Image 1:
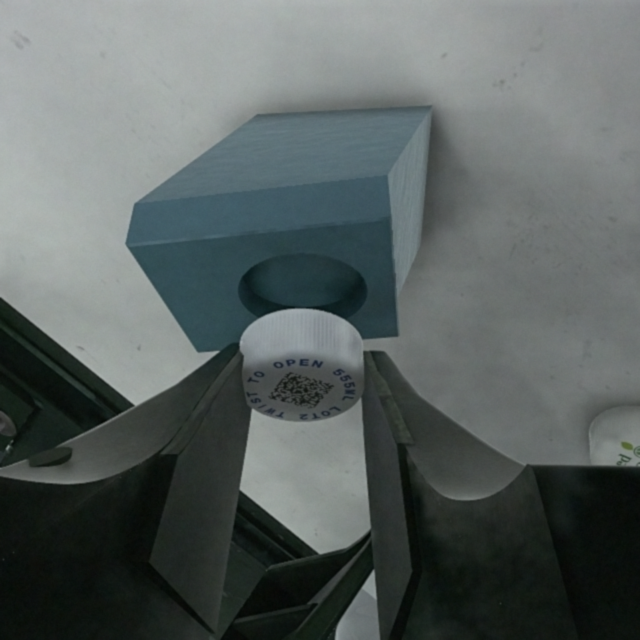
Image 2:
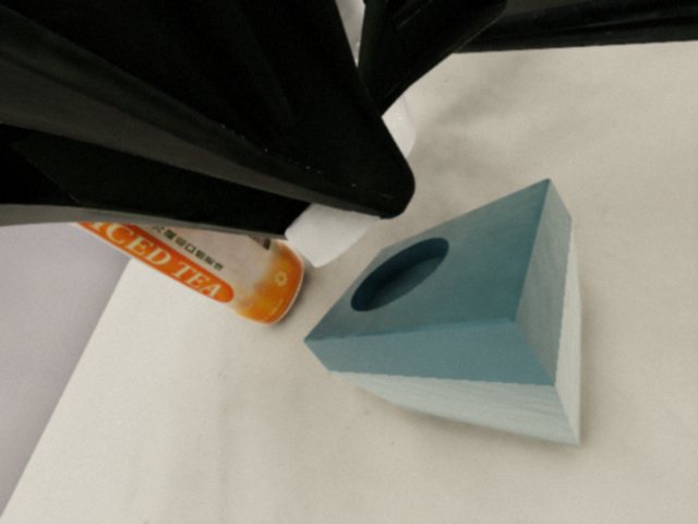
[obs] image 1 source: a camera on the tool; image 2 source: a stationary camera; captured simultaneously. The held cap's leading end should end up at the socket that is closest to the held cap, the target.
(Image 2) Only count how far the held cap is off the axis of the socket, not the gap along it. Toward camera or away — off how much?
2.3 mm toward the camera.

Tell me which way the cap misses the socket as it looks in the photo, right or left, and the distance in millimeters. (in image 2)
Left, 3.1 millimeters

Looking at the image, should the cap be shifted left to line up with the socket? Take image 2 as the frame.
No

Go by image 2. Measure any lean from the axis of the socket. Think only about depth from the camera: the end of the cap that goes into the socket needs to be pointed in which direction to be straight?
Toward the camera

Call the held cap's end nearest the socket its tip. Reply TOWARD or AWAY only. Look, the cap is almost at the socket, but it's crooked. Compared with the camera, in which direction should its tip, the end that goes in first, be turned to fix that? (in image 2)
TOWARD

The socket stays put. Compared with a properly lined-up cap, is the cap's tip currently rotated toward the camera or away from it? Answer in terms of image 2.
The tip is rotated 4.6° away from the camera.

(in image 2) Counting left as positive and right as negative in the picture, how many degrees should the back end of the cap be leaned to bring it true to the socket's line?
-6.2°

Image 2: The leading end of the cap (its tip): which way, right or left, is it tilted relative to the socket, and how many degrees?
Right, 6.2°
